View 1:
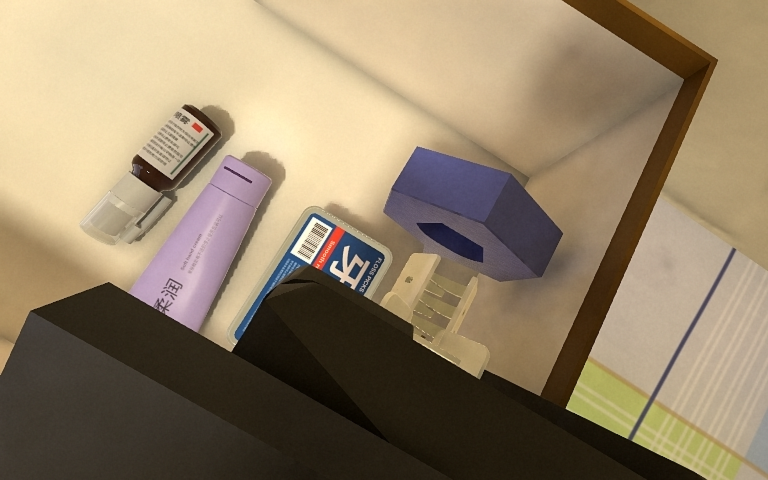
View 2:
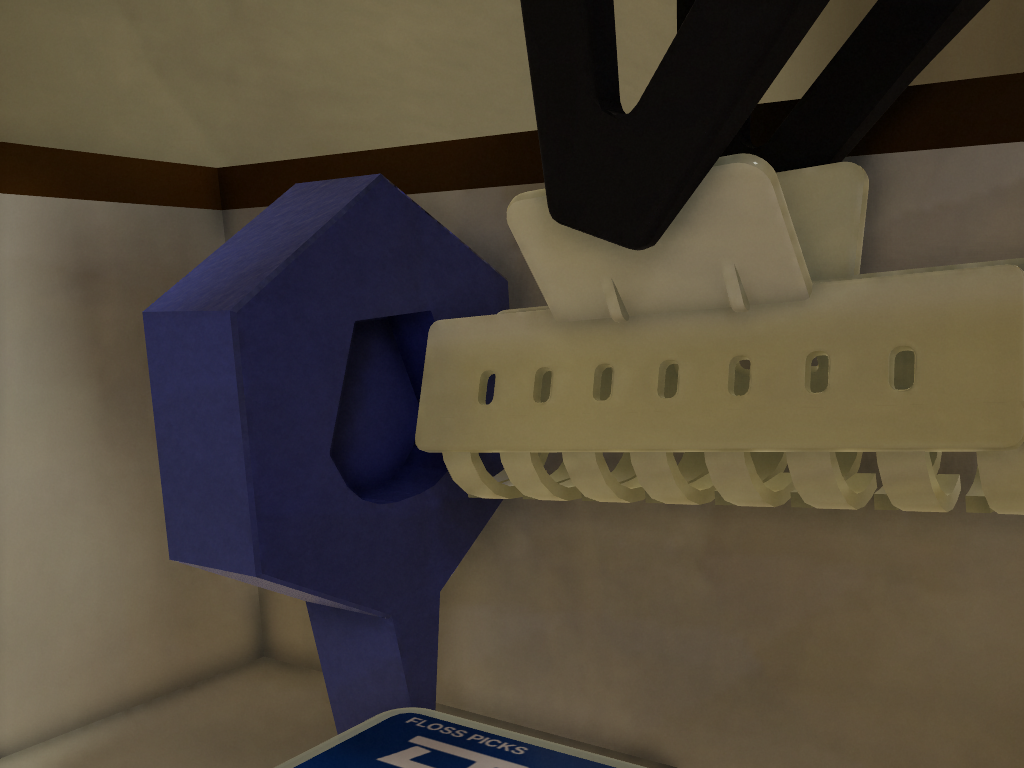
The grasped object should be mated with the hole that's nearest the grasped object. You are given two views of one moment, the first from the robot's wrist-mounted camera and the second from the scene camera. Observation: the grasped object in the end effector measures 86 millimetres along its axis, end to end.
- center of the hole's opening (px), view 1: x=452, y=241
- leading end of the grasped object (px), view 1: x=447, y=269
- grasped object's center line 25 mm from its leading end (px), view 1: x=420, y=321
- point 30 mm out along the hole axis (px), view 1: x=418, y=300
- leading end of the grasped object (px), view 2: x=473, y=404
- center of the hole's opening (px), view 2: x=401, y=407
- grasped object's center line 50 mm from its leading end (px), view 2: x=757, y=393
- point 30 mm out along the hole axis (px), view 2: x=549, y=415
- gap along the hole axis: 12 mm
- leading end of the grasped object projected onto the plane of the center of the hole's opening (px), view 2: x=418, y=401
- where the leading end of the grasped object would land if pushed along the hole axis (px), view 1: x=460, y=246

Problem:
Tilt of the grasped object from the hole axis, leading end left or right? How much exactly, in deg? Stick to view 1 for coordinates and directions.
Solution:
left, 0.9°

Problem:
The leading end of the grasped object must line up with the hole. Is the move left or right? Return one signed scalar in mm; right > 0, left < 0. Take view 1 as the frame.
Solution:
-4

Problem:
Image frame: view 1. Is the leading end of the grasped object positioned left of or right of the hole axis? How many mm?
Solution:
right, 4 mm

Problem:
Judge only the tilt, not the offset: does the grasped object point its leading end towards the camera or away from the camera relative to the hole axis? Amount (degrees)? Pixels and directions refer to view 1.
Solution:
away, 3.9°

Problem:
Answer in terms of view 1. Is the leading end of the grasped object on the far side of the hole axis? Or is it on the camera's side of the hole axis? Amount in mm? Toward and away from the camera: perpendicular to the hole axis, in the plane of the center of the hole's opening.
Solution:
0 mm

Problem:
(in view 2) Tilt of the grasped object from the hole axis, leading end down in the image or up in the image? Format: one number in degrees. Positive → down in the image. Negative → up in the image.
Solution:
3.9

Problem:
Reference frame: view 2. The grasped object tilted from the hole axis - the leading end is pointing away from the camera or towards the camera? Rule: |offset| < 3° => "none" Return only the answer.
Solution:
none
